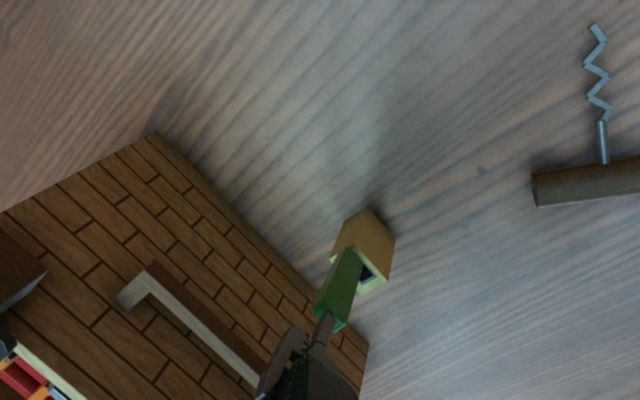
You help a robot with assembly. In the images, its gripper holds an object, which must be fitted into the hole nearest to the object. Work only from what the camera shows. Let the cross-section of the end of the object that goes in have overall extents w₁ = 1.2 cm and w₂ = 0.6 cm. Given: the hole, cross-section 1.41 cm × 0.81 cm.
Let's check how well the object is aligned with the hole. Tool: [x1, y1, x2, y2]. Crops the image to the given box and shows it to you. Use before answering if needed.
[280, 170, 440, 330]
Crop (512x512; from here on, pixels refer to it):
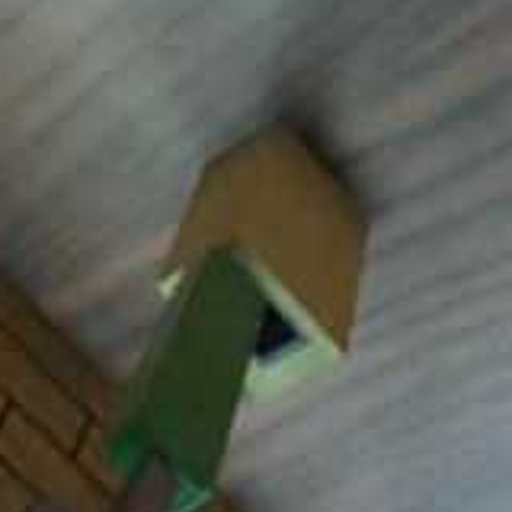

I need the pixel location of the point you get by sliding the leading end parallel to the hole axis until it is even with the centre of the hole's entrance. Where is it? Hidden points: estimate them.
(233, 260)

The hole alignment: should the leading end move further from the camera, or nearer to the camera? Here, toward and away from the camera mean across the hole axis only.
further

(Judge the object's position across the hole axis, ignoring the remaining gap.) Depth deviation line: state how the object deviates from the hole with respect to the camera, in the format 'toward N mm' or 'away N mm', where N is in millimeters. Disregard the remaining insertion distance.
toward 8.8 mm

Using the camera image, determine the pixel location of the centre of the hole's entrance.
(251, 316)

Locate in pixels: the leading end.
(227, 279)

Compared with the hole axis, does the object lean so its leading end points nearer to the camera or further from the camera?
further

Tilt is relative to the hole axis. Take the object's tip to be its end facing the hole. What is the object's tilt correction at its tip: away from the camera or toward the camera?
The tip needs 14° toward the camera.

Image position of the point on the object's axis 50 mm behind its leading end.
(172, 428)

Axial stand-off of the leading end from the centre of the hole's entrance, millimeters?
5.5 mm

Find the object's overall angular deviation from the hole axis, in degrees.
14°
